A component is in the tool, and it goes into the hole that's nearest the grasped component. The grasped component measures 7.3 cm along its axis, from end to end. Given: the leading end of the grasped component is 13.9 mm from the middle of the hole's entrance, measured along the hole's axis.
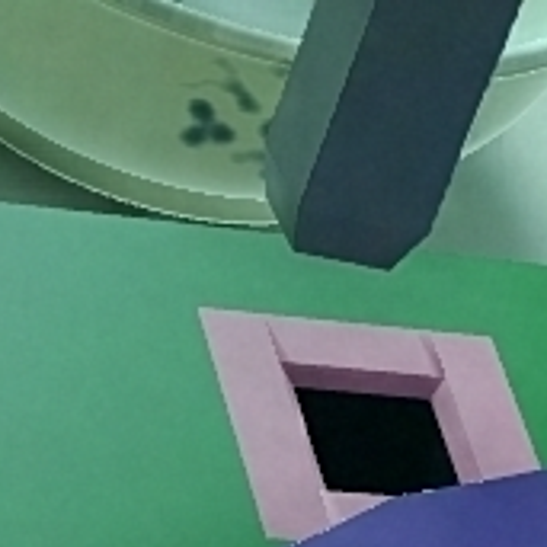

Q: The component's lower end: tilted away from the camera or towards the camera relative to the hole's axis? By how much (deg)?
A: Towards, 12 degrees

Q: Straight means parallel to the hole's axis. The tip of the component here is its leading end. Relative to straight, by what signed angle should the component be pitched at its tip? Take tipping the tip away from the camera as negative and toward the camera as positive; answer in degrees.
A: -12°

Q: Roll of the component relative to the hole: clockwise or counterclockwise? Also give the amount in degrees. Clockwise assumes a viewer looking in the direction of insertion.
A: Clockwise, 2 degrees

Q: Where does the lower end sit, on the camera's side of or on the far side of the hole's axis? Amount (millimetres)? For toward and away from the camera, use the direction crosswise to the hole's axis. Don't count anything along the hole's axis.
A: Far side, 0.1 mm

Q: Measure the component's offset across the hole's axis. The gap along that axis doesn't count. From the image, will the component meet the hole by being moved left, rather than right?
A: No
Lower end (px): (327, 236)
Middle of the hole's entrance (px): (384, 432)
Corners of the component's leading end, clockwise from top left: (257, 196), (365, 218), (398, 278), (287, 256)
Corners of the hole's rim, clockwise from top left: (286, 366), (441, 381), (483, 497), (324, 485)
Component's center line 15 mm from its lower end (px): (400, 46)
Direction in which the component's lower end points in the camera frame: [-0.37, 0.78, 0.50]
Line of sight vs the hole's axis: 52 degrees
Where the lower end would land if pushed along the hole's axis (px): (269, 382)
